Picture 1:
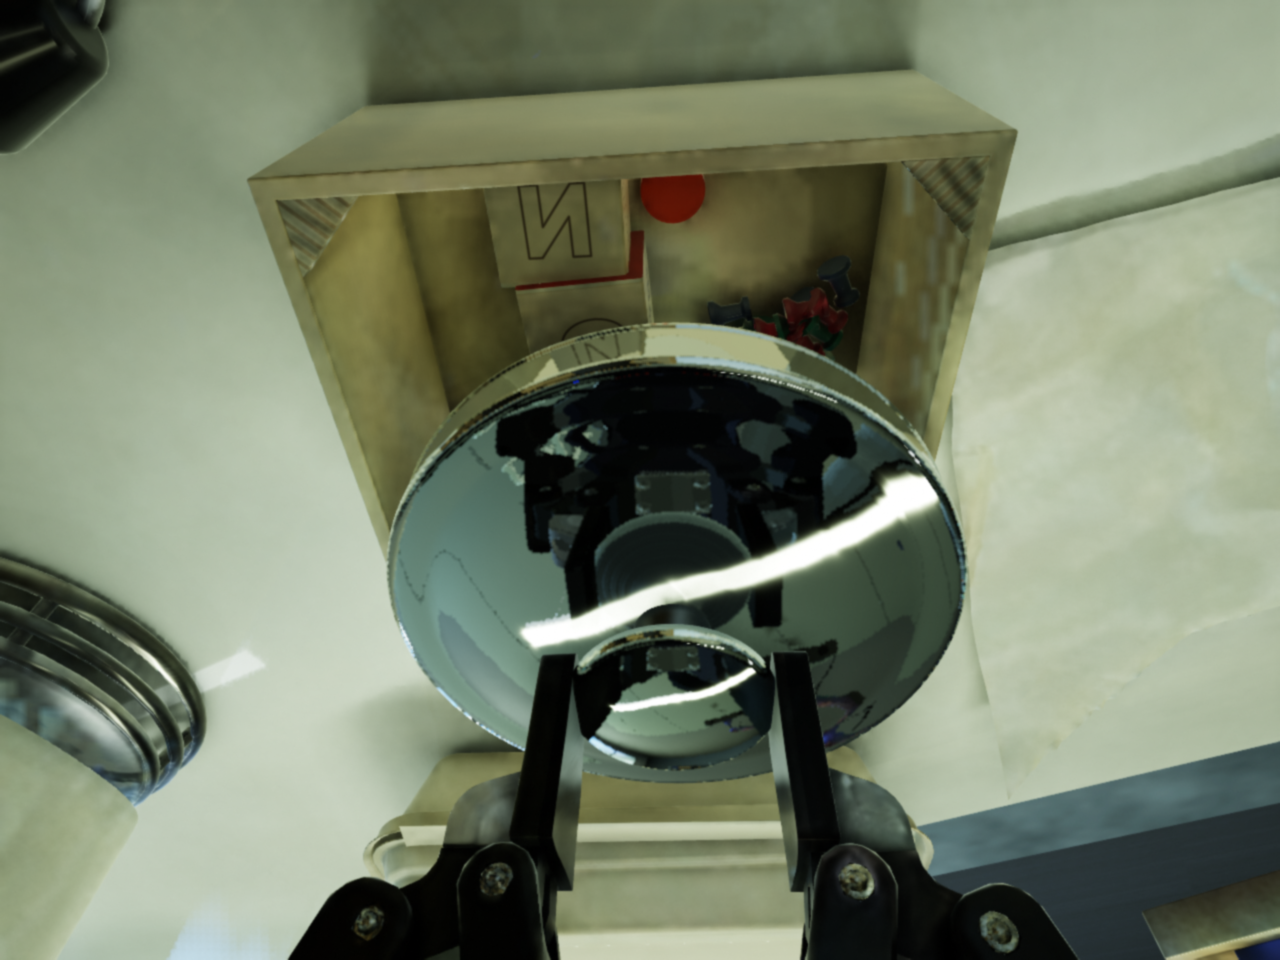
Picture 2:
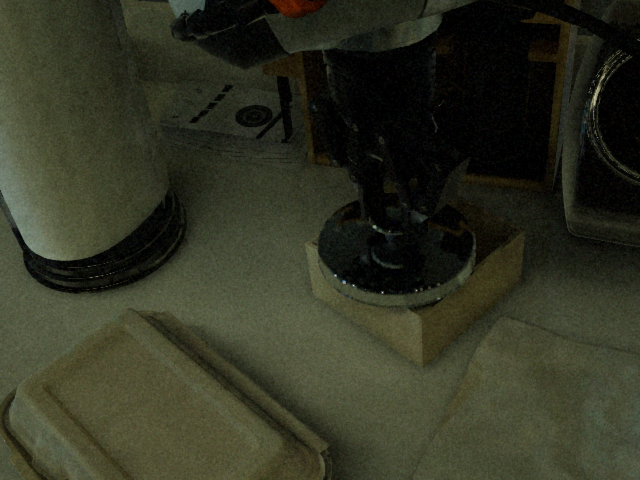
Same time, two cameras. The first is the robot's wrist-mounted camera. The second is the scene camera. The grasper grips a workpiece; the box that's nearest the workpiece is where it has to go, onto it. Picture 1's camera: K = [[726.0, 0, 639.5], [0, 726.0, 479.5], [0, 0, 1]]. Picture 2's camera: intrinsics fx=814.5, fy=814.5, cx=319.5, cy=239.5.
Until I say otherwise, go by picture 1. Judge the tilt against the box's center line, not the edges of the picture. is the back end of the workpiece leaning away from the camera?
no
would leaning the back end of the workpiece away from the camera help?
yes
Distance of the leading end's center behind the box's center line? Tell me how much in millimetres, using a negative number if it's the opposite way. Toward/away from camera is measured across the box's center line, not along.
29
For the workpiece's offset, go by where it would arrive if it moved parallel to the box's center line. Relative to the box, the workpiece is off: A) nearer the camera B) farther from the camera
B
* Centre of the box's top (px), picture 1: (641, 467)
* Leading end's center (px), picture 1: (672, 572)
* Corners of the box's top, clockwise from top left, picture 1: (234, 176), (1021, 127), (897, 651), (421, 663)
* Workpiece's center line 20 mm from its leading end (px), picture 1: (672, 634)
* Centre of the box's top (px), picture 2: (414, 236)
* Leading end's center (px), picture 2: (396, 253)
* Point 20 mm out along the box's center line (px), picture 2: (413, 218)
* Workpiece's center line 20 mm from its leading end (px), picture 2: (395, 234)
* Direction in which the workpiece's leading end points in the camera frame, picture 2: [0.07, 0.77, 0.63]
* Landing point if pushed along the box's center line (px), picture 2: (396, 257)
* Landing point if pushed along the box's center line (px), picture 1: (671, 561)
